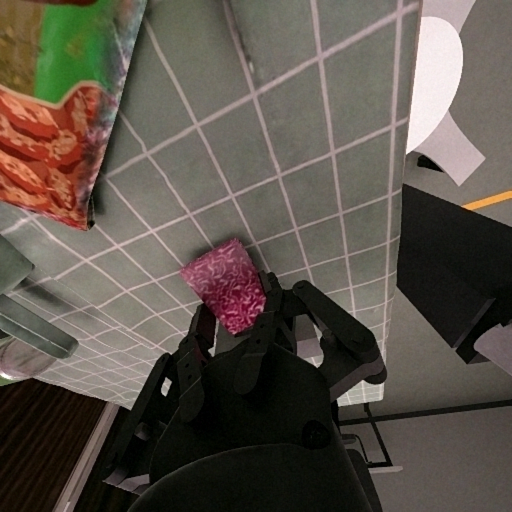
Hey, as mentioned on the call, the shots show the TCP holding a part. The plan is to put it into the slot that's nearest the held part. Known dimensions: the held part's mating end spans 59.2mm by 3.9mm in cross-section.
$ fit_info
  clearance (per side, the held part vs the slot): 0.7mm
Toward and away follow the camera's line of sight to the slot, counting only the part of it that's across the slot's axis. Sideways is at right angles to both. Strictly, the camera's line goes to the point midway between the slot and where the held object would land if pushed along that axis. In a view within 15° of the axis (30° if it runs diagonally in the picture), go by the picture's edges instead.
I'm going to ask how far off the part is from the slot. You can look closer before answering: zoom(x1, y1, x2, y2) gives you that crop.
zoom(180, 230, 330, 380)
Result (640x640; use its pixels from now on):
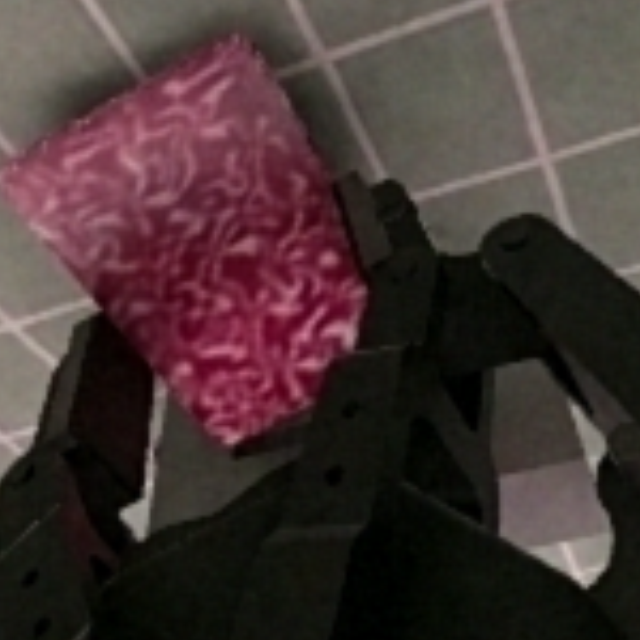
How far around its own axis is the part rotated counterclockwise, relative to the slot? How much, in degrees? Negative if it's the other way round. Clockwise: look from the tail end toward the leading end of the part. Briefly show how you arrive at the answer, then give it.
Across its leading end, its midline runs from (227, 442) to (422, 339)
Matched to the slot, that would run from (229, 424) to (426, 355)
So it's rolled about 12° counterclockwise
Answer: 12
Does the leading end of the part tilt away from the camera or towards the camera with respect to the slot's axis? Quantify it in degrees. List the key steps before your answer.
If it were straight, the part would be seen about 38° from end-on
It's seen about 51° from end-on
Its tail end leans 51 - 38 = 13° away from the camera, so its leading end points towards the camera
Answer: towards, 13°
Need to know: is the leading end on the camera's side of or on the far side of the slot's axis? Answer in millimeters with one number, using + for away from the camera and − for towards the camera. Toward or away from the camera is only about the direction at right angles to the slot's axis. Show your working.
Leading end at (324, 391), slot at (344, 423)
Gap along the axis ≈ 7.3 mm
Pushed straight in, it lands at (334, 406)
Its miss has a component of 19.9 px away from the camera
Scale that way ≈ 3.46 px/mm
Offset = 19.9 / 3.46 = 5.8 mm
Answer: 5.8
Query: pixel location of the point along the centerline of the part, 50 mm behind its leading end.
(215, 242)
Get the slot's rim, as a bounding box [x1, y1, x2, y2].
[232, 385, 466, 460]
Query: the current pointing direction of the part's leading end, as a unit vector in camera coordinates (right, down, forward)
[0.48, 0.79, 0.38]
